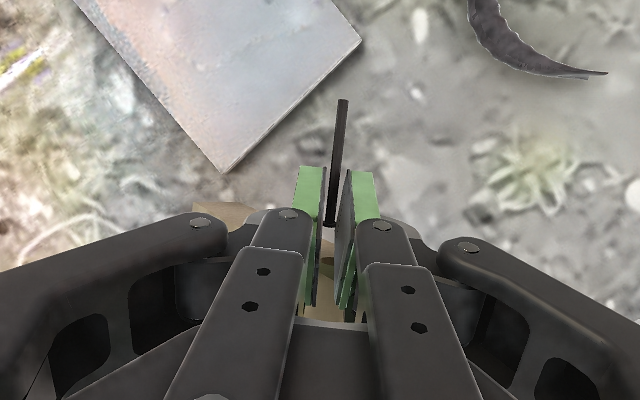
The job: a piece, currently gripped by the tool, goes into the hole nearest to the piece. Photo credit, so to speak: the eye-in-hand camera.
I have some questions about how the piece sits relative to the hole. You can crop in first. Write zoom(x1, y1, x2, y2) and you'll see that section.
zoom(220, 150, 420, 350)
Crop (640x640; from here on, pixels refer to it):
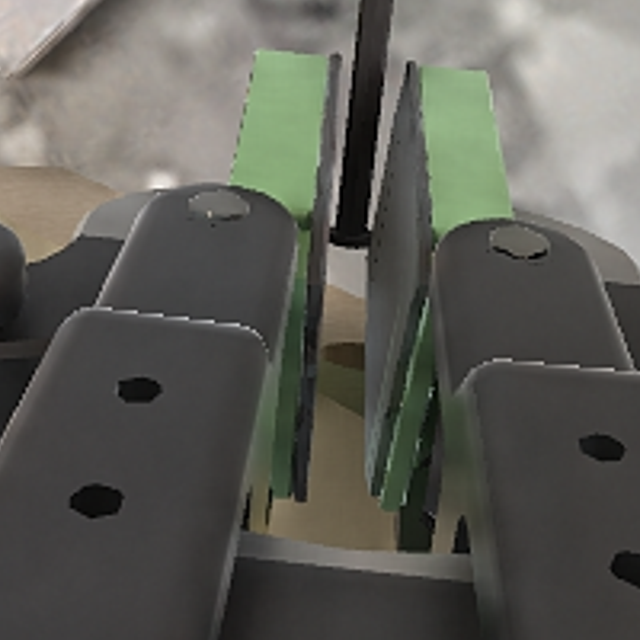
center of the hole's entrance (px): (366,356)
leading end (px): (349,242)
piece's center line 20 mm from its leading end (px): (370,56)
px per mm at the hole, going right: 9.3
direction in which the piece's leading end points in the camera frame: [-0.10, 0.97, 0.21]
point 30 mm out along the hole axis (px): (398,79)
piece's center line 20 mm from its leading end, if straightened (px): (370,54)
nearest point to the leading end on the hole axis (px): (379,245)
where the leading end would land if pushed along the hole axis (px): (336,354)
